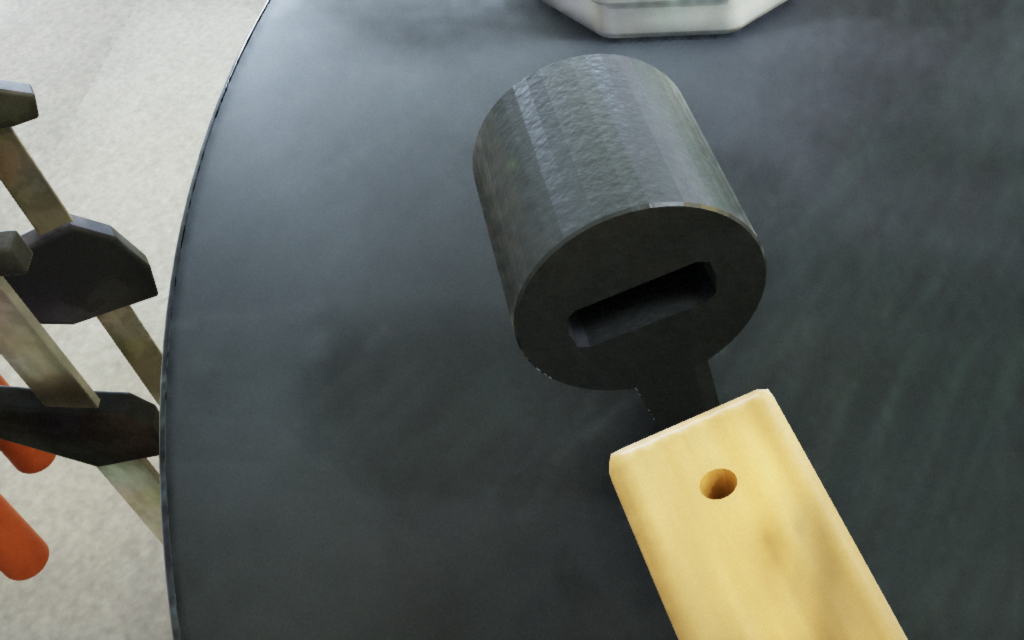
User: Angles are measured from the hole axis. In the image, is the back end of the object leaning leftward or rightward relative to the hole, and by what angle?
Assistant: Rightward, 4.5°

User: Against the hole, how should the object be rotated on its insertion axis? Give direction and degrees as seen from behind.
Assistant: Anticlockwise 1.8°

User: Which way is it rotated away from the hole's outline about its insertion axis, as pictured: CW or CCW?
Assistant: CW

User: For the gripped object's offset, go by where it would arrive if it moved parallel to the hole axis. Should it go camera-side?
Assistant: No.

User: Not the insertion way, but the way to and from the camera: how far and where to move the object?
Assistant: 8.6 mm farther from the camera

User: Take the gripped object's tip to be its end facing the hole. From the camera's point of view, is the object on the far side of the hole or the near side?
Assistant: The near side
